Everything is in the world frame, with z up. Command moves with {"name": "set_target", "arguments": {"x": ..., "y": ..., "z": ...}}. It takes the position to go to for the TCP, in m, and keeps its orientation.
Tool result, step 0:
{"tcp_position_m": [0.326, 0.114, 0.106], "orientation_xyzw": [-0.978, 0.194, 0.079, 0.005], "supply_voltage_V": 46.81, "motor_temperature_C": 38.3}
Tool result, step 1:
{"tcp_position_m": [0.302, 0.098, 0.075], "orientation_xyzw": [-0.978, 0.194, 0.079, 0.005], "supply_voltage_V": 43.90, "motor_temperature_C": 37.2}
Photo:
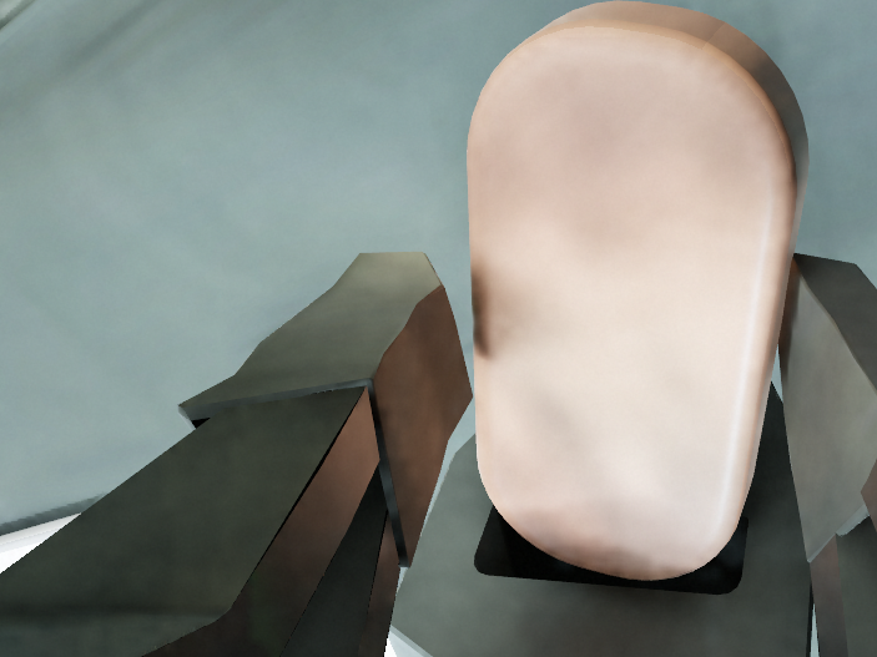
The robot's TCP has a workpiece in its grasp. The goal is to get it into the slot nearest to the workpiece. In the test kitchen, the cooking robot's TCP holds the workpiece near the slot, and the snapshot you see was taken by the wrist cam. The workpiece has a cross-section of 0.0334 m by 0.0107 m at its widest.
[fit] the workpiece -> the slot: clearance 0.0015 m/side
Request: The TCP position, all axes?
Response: [0.302, 0.098, 0.075]
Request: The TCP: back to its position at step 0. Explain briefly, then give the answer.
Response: Now at [0.302, 0.098, 0.075]
Move by [0.024, 0.016, 0.031]
x: 0.302 + 0.024 = 0.326
y: 0.098 + 0.016 = 0.114
z: 0.075 + 0.031 = 0.106
Answer: {"name": "set_target", "arguments": {"x": 0.326, "y": 0.114, "z": 0.106}}
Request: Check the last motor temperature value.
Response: 37.2 C
